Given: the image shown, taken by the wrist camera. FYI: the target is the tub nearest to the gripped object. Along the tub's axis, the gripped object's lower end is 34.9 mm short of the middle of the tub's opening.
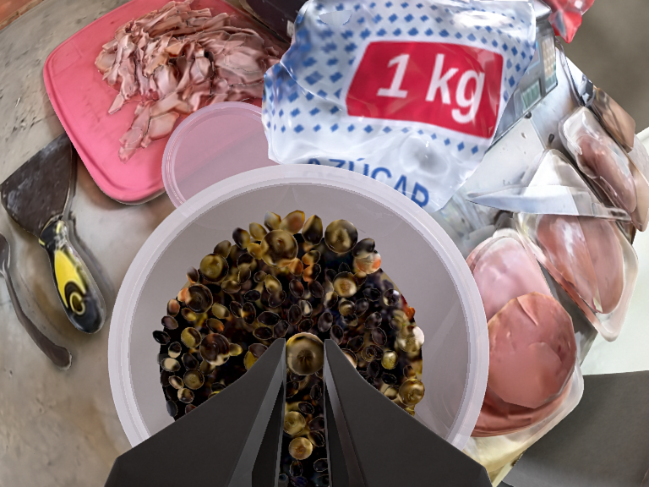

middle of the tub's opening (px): [306, 353]
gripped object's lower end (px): [303, 350]
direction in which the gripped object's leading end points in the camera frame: [-0.21, -0.05, 0.98]
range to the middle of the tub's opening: 15.6 cm
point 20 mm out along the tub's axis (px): [309, 353]
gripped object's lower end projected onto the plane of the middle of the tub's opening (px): [298, 351]

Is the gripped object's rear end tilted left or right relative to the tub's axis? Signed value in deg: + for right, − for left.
5.3

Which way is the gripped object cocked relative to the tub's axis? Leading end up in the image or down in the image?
up
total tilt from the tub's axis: 22.1°
